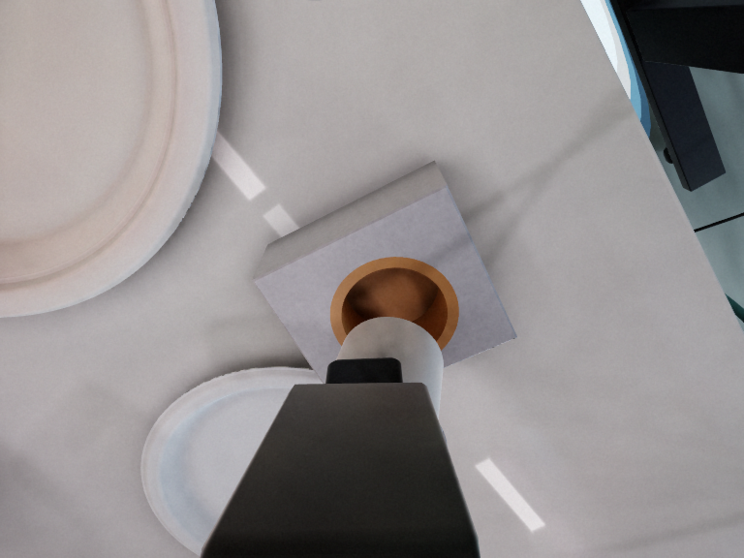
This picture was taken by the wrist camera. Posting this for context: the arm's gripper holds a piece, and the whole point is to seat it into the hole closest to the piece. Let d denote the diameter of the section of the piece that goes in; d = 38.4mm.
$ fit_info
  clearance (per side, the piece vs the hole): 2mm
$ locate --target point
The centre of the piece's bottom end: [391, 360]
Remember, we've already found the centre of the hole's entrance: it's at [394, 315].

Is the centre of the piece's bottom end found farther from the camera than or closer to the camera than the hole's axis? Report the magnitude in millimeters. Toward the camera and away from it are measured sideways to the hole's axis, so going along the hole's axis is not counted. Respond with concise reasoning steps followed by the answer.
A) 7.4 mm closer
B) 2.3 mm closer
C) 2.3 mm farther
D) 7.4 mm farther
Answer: Leading end at [391, 360], hole at [394, 315]
Gap along the axis ≈ 19.6 mm
Pushed straight in, it lands at [389, 332]
Its miss has a component of 15.9 px farther from the camera
Scale that way ≈ 2.14 px/mm
Offset = 15.9 / 2.14 = 7.4 mm
=> D
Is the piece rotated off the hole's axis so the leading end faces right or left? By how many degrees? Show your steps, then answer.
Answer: Leading end at [391, 360]
10 mm back along its center line: [387, 376]
If it were straight, that would be at [393, 376]
The difference has a component of 5.2 px left
At about 2.82 px/mm, that's 5.2 / 2.82 = 1.8 mm
Its back end leans asin(1.8 / 10) = 10° that way, so its leading end points right
=> 10° right
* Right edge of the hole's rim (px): [447, 311]
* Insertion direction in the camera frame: [-0.01, -0.44, 0.90]
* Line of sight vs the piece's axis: 35°
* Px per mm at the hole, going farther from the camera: 2.2
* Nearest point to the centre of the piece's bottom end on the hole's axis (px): [397, 342]
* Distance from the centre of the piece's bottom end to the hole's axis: 7.8 mm
